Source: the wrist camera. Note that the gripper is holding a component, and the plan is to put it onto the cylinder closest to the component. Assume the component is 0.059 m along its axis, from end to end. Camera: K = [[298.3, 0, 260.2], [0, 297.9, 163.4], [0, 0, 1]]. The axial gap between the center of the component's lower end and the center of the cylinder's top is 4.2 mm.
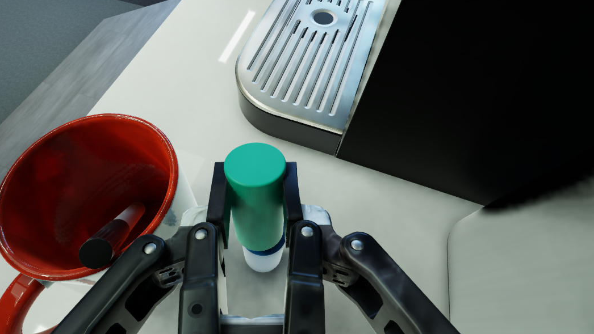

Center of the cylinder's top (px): [263, 231]
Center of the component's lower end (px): [259, 229]
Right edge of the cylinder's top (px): [287, 231]
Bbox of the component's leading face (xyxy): [235, 209, 283, 251]
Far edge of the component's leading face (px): [259, 209]
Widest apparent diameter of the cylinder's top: 48 px
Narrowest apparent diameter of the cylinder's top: 46 px
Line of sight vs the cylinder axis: 16 degrees
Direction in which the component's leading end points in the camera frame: [0.03, 0.69, 0.72]
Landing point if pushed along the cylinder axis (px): [259, 231]
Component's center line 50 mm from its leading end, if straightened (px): [257, 197]
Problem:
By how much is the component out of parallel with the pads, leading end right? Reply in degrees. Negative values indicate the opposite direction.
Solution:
1
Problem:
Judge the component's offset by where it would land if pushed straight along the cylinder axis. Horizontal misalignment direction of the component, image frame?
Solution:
left
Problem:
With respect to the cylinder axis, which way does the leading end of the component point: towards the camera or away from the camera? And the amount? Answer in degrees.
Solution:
Towards, 15 degrees
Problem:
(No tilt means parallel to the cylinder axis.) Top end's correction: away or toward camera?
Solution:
toward
